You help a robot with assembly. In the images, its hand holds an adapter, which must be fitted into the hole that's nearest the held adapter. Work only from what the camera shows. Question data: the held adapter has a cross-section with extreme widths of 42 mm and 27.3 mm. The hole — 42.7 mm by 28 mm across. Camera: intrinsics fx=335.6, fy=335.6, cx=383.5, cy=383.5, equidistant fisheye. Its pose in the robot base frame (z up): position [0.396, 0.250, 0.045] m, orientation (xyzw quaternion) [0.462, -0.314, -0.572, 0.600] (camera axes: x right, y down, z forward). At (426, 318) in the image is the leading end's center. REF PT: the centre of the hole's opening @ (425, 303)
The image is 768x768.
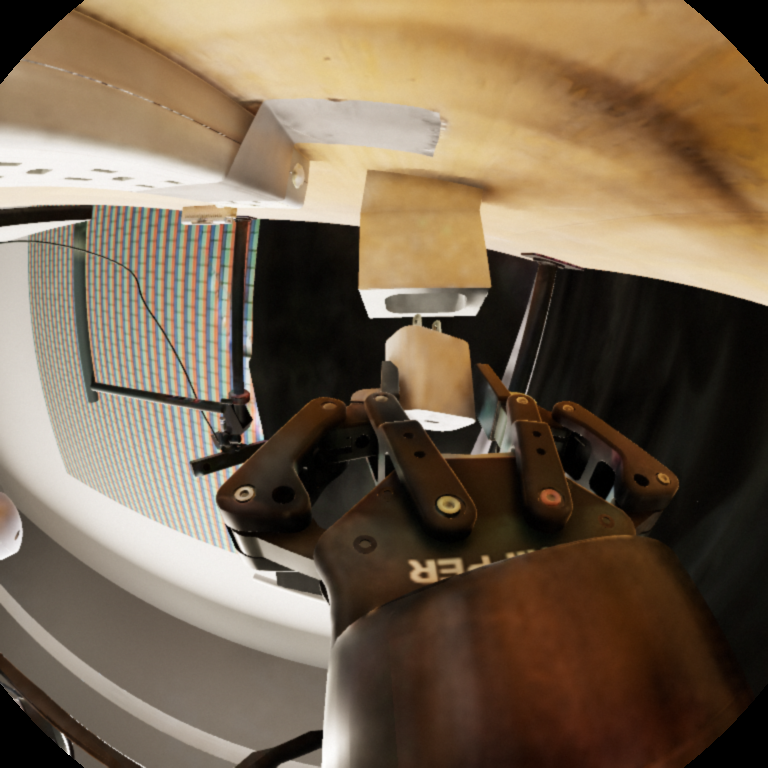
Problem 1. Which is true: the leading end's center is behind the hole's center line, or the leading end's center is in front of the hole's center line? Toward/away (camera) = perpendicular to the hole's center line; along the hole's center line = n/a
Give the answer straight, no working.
Behind
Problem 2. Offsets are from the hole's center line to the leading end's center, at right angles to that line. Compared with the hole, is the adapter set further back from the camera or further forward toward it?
Further back
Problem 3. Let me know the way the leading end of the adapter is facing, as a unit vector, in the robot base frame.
[-0.71, -0.01, -0.71]
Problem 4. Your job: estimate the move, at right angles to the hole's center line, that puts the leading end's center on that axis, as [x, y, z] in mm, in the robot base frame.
[5.2, 2.3, -3.1]
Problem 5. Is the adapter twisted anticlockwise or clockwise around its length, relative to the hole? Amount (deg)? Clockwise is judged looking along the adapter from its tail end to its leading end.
Clockwise, 33°
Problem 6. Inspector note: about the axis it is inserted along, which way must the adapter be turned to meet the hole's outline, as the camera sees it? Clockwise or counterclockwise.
counterclockwise
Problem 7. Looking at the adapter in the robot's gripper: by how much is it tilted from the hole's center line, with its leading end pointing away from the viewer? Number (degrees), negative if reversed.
14
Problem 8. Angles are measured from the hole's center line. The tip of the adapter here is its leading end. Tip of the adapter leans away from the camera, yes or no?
Yes
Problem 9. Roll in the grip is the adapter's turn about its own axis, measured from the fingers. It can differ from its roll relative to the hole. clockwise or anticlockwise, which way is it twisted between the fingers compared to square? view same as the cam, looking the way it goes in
clockwise
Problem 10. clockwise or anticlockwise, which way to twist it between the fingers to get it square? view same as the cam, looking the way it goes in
anticlockwise
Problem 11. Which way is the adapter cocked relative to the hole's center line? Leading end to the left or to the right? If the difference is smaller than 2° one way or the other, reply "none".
none
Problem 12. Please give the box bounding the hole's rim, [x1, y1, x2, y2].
[384, 293, 466, 313]
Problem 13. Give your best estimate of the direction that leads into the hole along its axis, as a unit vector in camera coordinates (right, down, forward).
[-0.01, -0.99, 0.15]
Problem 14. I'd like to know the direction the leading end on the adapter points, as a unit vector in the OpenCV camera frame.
[0.01, -0.93, 0.38]
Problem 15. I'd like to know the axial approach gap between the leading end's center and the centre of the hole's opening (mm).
6 mm
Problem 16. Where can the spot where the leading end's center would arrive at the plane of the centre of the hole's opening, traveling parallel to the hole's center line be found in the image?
(426, 308)
